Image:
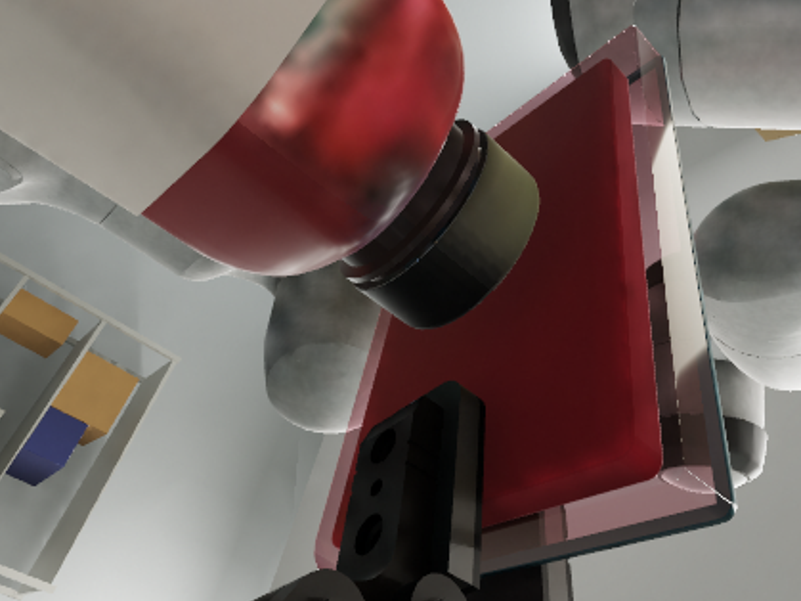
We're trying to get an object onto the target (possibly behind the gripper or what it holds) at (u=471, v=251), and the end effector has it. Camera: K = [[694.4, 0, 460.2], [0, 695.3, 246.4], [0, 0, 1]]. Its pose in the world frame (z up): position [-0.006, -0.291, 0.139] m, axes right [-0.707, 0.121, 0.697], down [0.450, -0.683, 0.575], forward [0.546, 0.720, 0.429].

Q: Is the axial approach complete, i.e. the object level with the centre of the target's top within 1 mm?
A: no
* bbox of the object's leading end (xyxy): [300, 21, 683, 588]
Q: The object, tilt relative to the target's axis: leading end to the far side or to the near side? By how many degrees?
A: 0°
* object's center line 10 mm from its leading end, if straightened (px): [518, 289]
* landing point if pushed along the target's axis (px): [469, 248]
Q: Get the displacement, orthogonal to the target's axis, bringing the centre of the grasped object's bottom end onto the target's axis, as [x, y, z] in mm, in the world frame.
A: [-0.8, -1.5, 0.0]
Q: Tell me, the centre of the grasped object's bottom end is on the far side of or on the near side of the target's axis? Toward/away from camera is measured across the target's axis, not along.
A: far side
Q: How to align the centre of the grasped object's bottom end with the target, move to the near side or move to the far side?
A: near side
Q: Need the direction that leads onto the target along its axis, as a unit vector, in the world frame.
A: [0.00, 0.00, -1.00]
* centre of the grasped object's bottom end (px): [490, 265]
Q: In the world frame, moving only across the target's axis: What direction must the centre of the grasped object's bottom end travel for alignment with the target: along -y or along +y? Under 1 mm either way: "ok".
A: -y
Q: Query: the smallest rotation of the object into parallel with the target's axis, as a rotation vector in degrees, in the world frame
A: [0, 0, 0]
